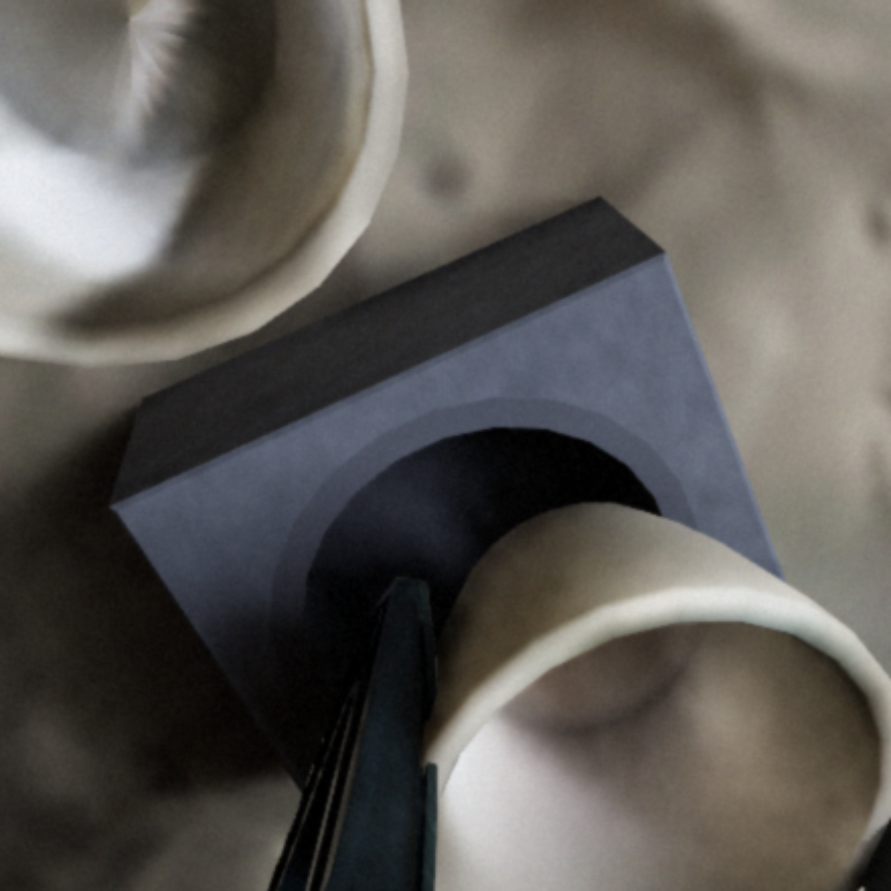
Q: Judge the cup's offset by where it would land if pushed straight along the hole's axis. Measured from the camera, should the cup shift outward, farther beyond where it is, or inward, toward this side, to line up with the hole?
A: Inward
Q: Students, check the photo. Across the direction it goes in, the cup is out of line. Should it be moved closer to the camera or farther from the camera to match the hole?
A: Closer
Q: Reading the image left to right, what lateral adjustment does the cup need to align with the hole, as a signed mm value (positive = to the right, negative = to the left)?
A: -9.6 mm
